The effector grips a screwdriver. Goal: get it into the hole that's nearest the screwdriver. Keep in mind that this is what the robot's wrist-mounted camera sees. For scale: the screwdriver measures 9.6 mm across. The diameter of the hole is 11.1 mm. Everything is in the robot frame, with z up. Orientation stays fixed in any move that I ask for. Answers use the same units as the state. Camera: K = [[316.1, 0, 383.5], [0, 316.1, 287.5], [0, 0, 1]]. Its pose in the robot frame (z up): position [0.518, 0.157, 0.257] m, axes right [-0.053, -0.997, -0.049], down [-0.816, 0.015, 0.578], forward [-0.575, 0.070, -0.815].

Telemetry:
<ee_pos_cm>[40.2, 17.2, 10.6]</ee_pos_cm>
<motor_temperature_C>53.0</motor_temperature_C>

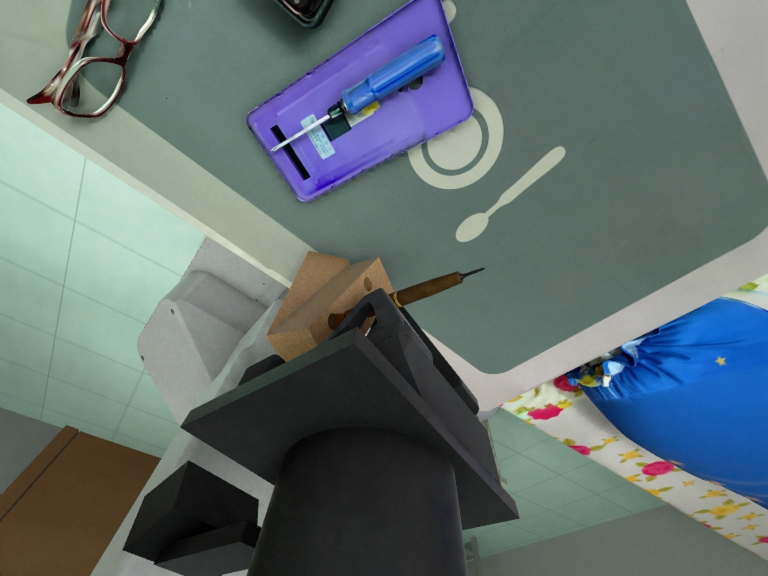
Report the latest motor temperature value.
53.0 C

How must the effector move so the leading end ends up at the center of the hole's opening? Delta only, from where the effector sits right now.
[0.0, 0.3, 0.1]

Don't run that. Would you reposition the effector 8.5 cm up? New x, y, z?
[40.2, 17.2, 19.1]
